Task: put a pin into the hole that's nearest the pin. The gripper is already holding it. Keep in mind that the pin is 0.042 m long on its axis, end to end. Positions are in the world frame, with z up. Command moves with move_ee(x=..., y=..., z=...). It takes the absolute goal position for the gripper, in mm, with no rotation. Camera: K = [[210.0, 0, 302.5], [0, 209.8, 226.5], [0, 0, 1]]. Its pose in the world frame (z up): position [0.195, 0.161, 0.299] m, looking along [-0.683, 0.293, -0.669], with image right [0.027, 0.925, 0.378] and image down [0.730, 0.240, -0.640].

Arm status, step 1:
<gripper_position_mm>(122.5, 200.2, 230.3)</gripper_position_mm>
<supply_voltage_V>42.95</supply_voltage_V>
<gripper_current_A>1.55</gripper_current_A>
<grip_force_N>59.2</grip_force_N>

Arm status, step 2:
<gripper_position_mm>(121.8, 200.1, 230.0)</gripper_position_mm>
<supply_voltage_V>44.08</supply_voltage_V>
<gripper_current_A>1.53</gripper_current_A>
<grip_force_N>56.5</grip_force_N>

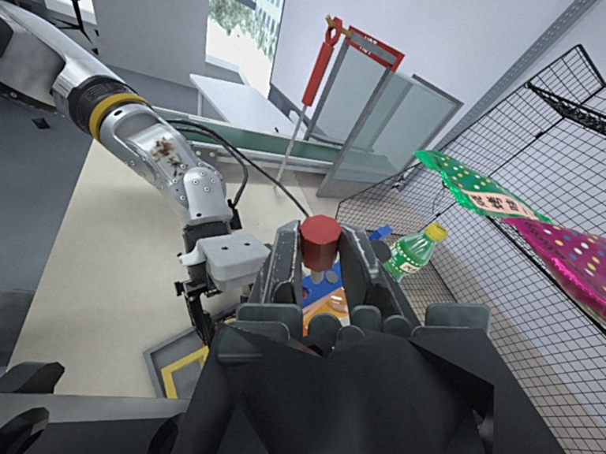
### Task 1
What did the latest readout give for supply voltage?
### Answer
44.08 V
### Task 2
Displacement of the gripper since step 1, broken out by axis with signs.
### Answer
(-0.7, -0.1, -0.3)
